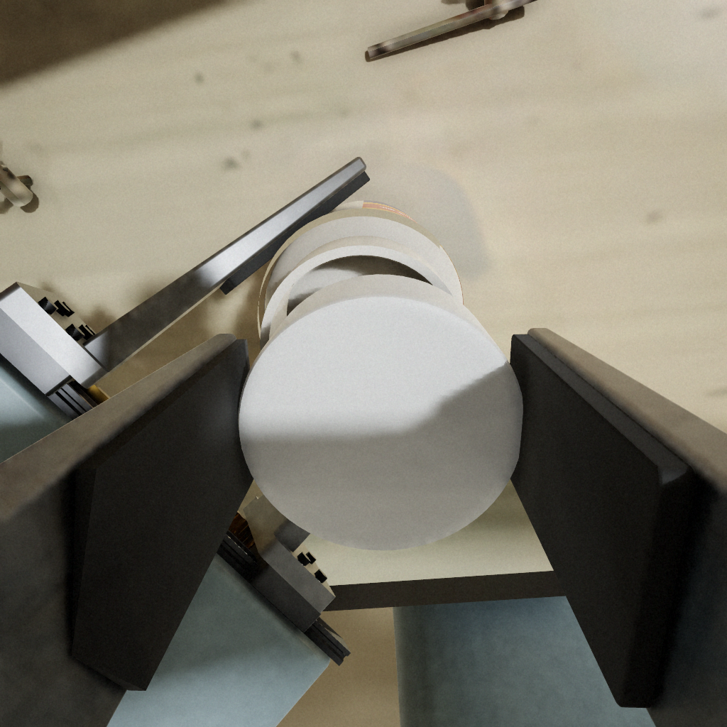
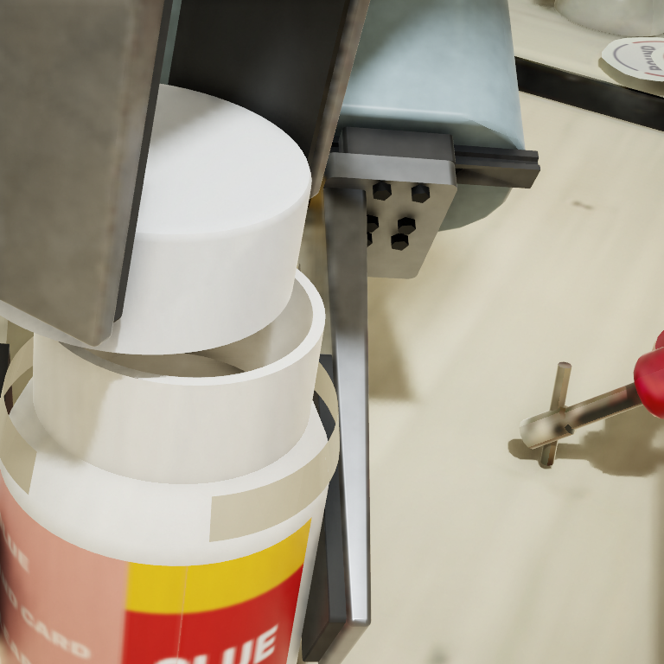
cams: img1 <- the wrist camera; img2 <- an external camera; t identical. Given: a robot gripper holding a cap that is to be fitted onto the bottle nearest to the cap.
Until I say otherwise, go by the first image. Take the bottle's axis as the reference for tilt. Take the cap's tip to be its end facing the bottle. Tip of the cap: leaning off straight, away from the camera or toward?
Away
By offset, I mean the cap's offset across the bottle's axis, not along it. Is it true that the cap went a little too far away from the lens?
Yes
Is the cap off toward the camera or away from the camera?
away from the camera
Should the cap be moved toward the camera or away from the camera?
toward the camera
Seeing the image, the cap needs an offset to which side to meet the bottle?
The left
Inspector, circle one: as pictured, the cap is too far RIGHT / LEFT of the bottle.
Right
